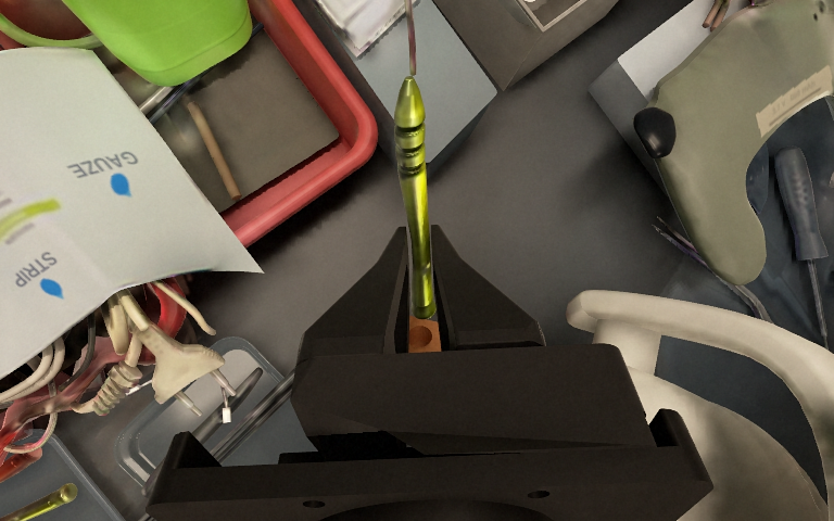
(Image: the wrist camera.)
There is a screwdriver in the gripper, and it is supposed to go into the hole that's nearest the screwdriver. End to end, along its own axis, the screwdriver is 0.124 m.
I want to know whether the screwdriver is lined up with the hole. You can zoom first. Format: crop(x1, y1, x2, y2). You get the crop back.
crop(330, 250, 470, 390)
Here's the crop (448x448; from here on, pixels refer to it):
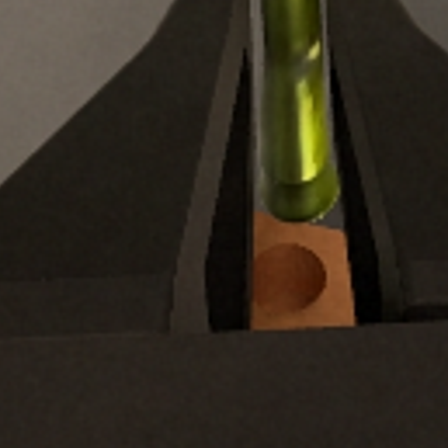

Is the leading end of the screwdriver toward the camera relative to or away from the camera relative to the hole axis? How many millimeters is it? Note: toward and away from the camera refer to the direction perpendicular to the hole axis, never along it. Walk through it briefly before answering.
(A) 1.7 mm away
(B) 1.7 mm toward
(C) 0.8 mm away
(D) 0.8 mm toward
Leading end at (299,197), hole at (285,277)
Gap along the axis ≈ 21.7 mm
Pushed straight in, it lands at (305,286)
Its miss has a component of 10.0 px toward the camera
Scale that way ≈ 5.86 px/mm
Offset = 10.0 / 5.86 = 1.7 mm
Answer: B

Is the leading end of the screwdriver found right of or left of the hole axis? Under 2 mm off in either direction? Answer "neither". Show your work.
Leading end at (299,197), hole at (285,277)
Gap along the axis ≈ 21.7 mm
Pushed straight in, it lands at (305,286)
Its miss has a component of 19.2 px right
Scale that way ≈ 6.89 px/mm
Offset = 19.2 / 6.89 = 2.8 mm
Answer: right

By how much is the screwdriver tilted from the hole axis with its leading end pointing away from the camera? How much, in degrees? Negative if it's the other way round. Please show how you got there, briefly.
Leading end at (299,197)
30 mm back along its center line: (285,33)
If it were straight, that would be at (288,46)
The difference has a component of 13.1 px away from the camera
At about 6.2 px/mm, that's 13.1 / 6.2 = 2.1 mm
Its rear end leans asin(2.1 / 30) = 4° that way, so its leading end points toward the camera
Answer: -4
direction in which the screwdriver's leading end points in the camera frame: [0.06, 0.73, 0.68]
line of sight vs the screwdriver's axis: 40 degrees
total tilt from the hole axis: 4 degrees
